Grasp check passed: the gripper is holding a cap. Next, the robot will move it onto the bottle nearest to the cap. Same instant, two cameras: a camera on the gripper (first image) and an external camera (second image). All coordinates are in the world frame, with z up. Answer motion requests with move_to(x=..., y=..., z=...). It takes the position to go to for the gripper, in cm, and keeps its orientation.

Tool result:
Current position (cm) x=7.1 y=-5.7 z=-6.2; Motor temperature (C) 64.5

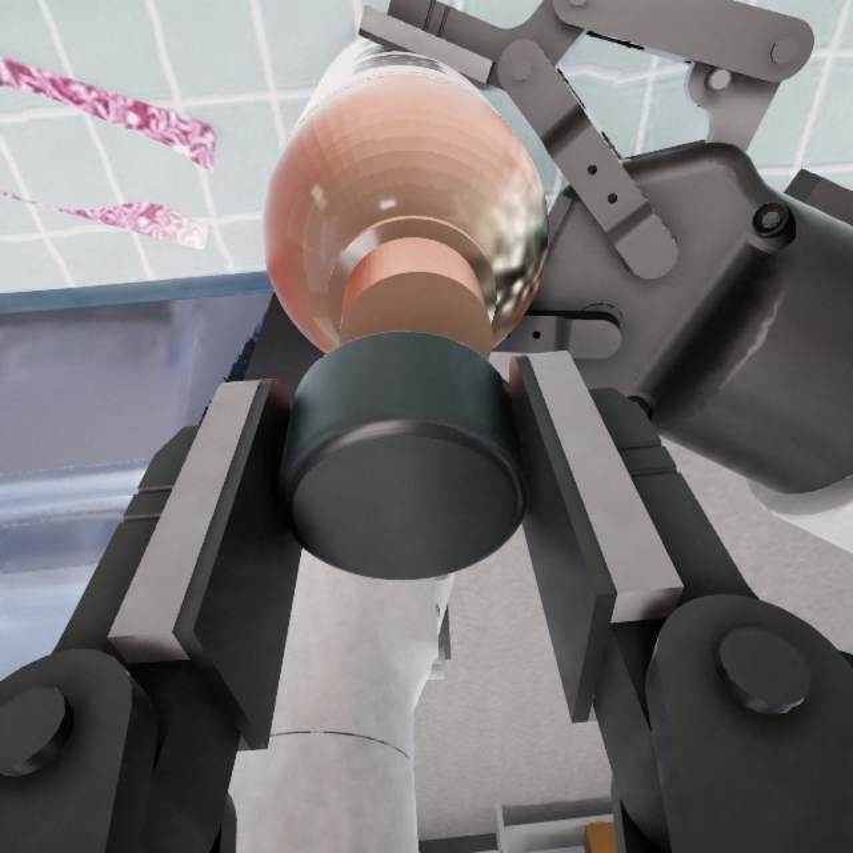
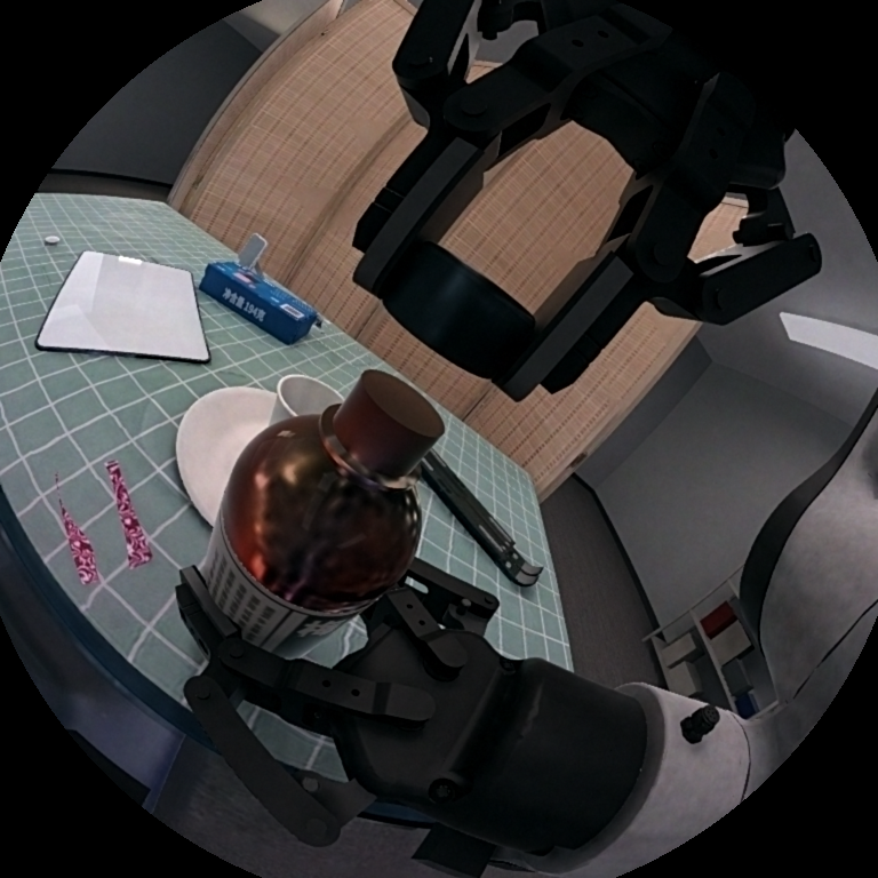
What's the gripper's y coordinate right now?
-5.7
